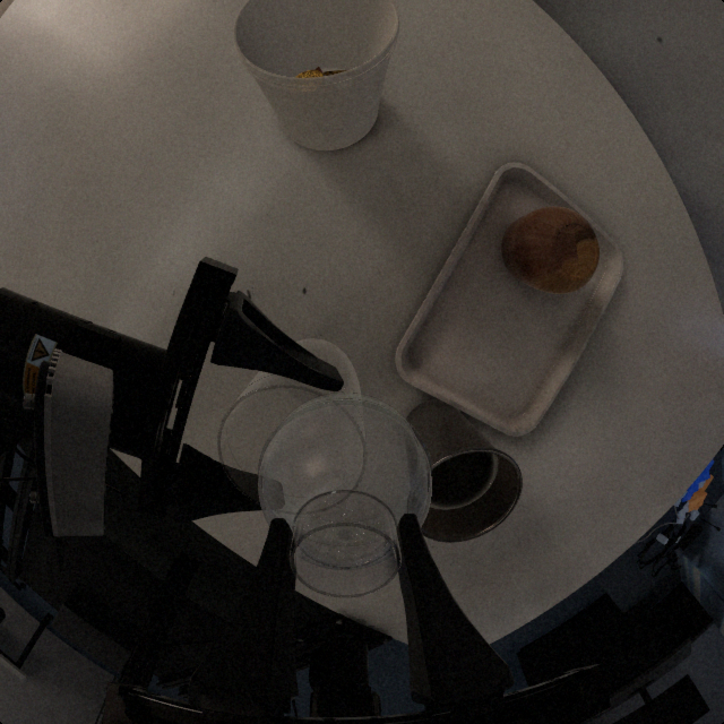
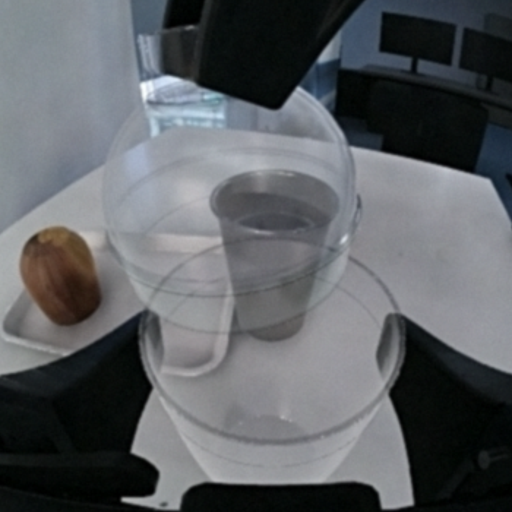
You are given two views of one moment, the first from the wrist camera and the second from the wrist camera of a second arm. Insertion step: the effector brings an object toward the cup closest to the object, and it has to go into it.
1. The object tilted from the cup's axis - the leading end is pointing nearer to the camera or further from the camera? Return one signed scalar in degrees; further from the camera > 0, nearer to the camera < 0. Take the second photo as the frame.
+1
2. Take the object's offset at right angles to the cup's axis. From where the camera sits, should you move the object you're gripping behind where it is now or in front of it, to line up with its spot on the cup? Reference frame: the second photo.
In front
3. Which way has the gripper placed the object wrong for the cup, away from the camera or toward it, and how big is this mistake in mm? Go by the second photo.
Away from the camera, 28.6 mm.
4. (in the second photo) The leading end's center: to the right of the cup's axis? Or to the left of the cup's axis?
Left
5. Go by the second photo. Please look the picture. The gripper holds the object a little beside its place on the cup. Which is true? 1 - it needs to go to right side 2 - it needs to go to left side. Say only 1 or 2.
1
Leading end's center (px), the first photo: (345, 463)
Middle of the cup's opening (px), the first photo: (290, 456)
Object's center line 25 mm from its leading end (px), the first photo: (345, 488)
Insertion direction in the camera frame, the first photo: [-0.03, -0.28, 0.96]
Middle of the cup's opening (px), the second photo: (273, 315)
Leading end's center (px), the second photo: (236, 245)
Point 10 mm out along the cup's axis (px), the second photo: (273, 293)
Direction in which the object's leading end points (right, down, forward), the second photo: [0.06, 0.78, 0.62]
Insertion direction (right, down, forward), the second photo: [0.00, 0.79, 0.61]
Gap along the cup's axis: 6.7 mm
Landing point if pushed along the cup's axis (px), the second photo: (237, 259)
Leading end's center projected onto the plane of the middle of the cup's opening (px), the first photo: (345, 457)
